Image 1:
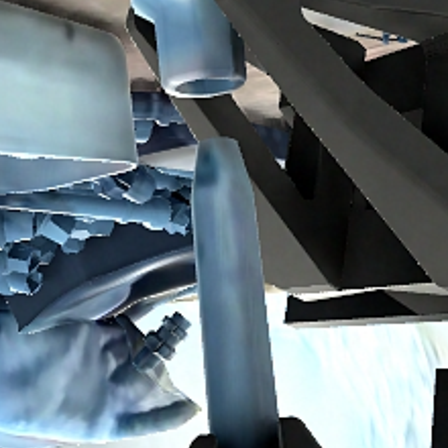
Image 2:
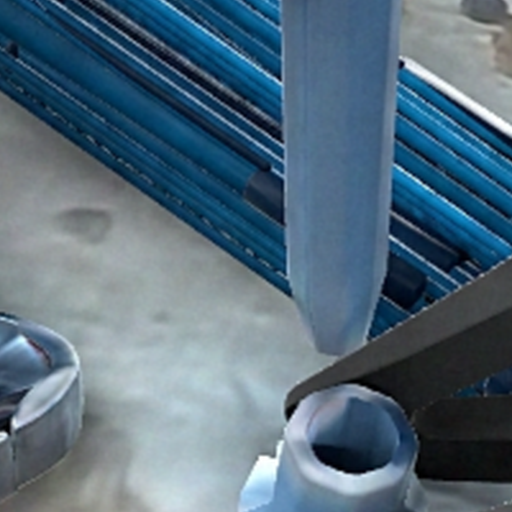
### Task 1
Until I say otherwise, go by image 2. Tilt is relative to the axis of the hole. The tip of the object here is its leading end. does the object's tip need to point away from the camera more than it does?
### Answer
yes
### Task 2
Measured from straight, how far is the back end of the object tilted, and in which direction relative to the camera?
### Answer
5°, away from the camera
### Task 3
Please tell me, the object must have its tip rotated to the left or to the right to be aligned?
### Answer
To the left.
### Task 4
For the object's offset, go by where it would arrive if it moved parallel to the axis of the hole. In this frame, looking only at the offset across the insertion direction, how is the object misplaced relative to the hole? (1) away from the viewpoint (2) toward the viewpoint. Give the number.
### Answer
1
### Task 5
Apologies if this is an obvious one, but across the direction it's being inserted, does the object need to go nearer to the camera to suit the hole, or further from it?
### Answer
nearer
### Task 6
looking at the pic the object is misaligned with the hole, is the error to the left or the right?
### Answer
to the left
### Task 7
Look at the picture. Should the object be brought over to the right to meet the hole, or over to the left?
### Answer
right
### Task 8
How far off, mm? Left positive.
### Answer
4.2 mm
